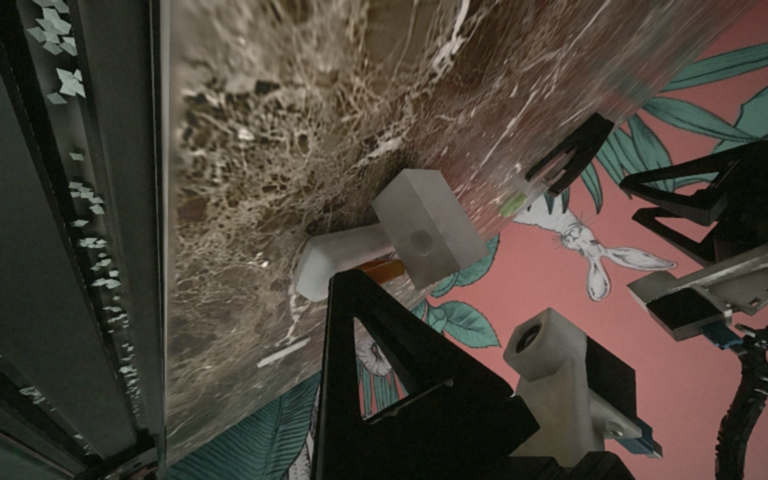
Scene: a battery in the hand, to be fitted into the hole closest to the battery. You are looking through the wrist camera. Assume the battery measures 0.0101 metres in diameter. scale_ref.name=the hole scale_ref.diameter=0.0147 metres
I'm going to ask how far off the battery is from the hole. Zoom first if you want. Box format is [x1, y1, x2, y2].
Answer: [350, 210, 460, 320]
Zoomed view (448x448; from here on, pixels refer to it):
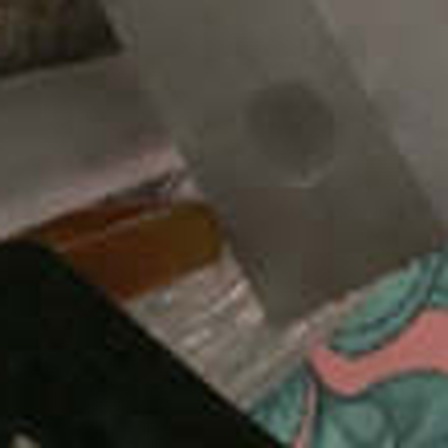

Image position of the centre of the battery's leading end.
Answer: x=209, y=228

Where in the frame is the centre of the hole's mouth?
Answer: x=288, y=133

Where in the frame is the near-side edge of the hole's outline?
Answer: x=332, y=115

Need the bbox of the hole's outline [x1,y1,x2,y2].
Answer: [243, 78, 336, 187]

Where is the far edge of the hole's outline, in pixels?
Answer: x=247, y=149

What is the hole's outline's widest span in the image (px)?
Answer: 112 px

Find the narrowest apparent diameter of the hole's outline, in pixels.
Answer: 90 px

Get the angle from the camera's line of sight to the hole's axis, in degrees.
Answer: 37°

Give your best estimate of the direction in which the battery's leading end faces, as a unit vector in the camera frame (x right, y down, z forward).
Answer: [0.81, -0.26, 0.52]

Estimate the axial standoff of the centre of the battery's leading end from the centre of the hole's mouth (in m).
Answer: 0.0017 m

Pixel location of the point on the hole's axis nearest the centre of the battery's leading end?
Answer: x=281, y=135

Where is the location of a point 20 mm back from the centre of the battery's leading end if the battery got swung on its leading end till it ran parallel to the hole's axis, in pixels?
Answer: x=111, y=268

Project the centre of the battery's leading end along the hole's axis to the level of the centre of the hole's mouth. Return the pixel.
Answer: x=217, y=225

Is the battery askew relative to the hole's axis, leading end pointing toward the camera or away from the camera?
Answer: Toward

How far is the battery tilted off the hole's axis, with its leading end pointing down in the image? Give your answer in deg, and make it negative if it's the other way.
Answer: -1

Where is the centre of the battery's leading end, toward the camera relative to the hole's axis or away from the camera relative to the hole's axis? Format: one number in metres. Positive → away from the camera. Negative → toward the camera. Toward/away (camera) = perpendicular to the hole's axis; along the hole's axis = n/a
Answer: +0.0175

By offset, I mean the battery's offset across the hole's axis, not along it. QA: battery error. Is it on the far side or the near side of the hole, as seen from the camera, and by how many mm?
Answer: Far side, 17.5 mm
